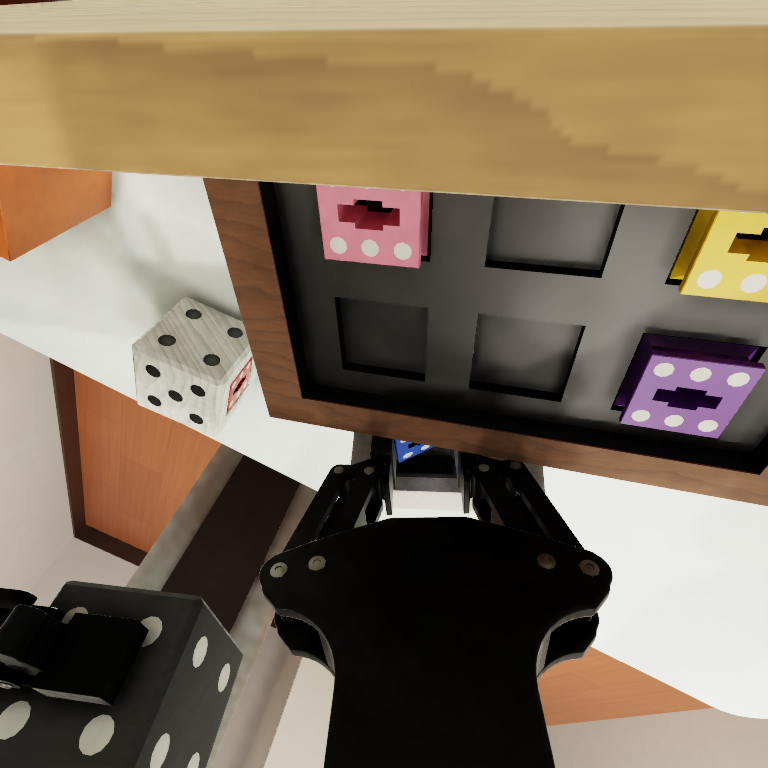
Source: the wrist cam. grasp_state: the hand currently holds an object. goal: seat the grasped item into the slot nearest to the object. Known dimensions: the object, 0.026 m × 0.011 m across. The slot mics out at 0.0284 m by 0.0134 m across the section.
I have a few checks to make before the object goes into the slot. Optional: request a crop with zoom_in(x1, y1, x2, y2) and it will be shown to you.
zoom_in(360, 380, 490, 510)
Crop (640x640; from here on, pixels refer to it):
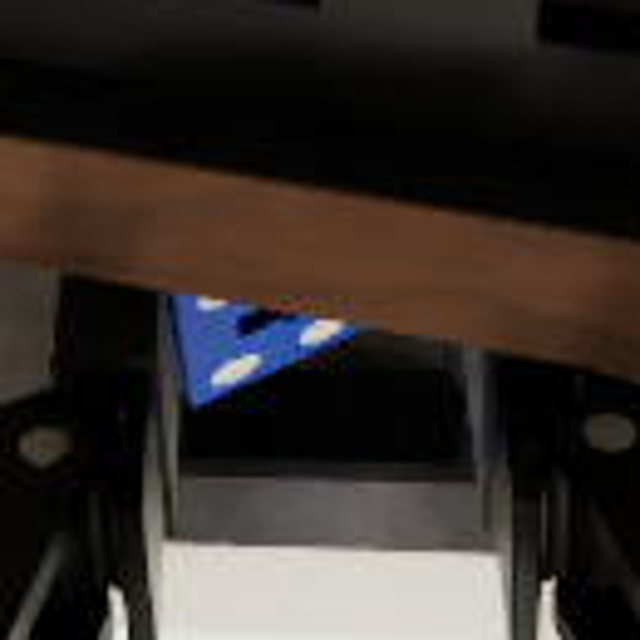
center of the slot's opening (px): [300, 384]
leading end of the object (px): [297, 299]
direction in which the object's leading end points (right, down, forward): [0.09, 0.50, 0.86]
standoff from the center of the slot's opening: 3.5 mm
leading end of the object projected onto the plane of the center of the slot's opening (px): [301, 313]
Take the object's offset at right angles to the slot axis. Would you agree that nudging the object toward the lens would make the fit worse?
No
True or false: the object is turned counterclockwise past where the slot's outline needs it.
True
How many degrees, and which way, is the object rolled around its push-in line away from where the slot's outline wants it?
29° counterclockwise.
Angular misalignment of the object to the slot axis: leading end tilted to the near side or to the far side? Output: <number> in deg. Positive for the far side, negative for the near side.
-2
